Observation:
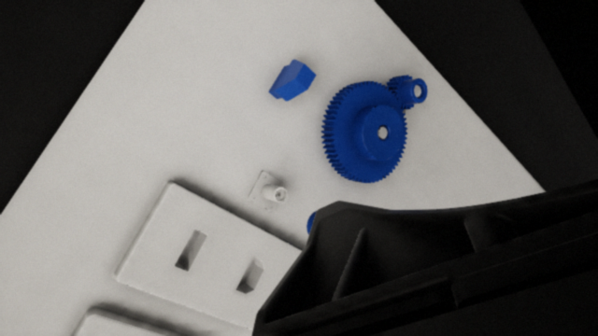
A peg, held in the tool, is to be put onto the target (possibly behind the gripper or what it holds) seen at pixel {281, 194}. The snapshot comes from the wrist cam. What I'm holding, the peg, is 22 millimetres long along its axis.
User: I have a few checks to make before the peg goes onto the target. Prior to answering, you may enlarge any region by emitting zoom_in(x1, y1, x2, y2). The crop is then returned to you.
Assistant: zoom_in(260, 180, 360, 280)
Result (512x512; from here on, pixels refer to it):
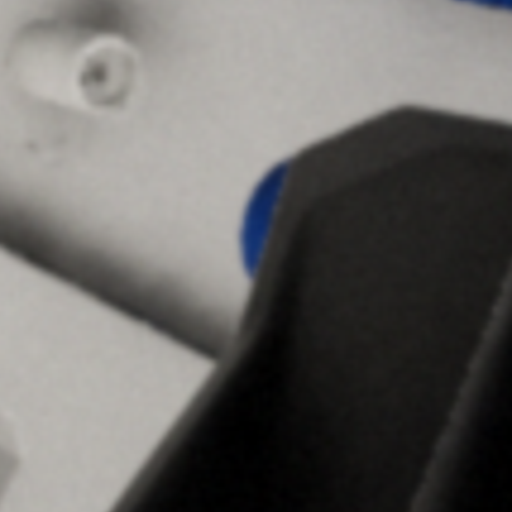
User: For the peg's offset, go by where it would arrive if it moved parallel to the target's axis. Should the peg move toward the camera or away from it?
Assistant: toward
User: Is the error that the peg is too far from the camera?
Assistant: Yes
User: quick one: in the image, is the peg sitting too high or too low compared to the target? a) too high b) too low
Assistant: b
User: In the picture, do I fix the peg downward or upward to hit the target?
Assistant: Fix it upward in the picture.
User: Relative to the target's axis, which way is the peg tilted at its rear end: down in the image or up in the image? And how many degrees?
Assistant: Up, 2°
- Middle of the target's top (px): (109, 75)
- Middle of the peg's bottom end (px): (303, 230)
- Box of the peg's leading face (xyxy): [237, 151, 366, 309]
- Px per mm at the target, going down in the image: 9.8
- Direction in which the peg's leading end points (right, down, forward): [-0.55, -0.04, 0.83]
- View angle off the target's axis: 31°
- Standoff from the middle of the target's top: 32 mm
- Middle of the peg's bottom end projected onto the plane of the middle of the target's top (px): (123, 169)
